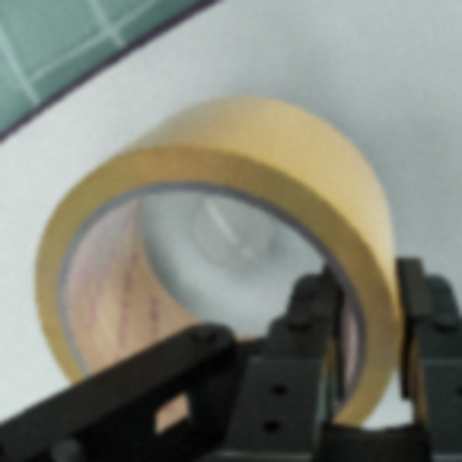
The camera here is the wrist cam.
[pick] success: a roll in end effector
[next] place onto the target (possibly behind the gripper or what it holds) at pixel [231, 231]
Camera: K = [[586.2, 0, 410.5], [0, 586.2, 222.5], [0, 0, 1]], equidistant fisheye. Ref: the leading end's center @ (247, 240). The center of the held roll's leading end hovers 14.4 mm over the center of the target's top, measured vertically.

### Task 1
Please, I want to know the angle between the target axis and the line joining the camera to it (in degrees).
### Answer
14.6°
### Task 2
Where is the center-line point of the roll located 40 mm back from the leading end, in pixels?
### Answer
(218, 303)
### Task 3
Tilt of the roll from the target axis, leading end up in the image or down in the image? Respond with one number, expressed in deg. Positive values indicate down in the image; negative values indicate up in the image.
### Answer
-8.7
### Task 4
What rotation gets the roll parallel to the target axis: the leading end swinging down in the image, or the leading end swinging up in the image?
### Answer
Down
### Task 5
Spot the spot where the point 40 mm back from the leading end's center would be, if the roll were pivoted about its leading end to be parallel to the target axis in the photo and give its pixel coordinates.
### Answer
(253, 281)
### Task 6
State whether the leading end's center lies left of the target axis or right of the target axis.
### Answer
Right
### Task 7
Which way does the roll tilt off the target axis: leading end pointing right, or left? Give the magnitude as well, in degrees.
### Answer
Right, 14.3°
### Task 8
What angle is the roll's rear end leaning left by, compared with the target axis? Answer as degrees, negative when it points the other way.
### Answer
14.3
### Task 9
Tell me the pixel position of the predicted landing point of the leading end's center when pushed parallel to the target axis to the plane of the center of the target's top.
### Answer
(245, 229)
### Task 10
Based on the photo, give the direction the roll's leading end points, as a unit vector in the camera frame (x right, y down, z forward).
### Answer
[-0.06, -0.39, 0.92]
